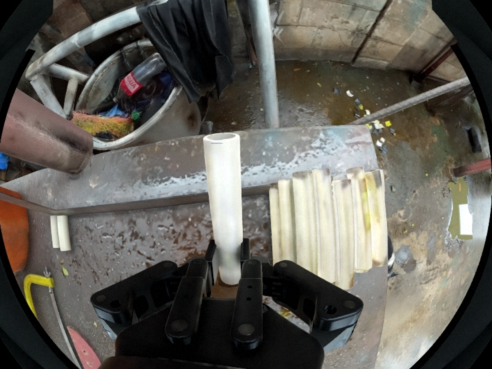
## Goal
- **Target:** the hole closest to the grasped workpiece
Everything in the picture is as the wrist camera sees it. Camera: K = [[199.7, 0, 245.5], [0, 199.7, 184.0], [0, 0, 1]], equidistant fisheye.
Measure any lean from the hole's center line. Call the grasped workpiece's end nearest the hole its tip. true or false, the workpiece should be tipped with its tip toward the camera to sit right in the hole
true
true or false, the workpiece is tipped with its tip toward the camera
false
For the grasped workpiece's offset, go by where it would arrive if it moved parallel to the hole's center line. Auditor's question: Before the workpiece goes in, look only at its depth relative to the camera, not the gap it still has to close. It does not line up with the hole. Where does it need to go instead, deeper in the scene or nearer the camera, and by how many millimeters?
Deeper in the scene, 5.4 mm
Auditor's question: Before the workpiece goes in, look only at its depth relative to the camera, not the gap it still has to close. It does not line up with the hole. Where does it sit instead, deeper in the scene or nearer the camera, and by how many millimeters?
Nearer the camera, 5.4 mm
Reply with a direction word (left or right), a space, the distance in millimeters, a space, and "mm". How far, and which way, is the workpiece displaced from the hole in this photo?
right 1.9 mm
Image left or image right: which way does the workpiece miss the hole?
Image right
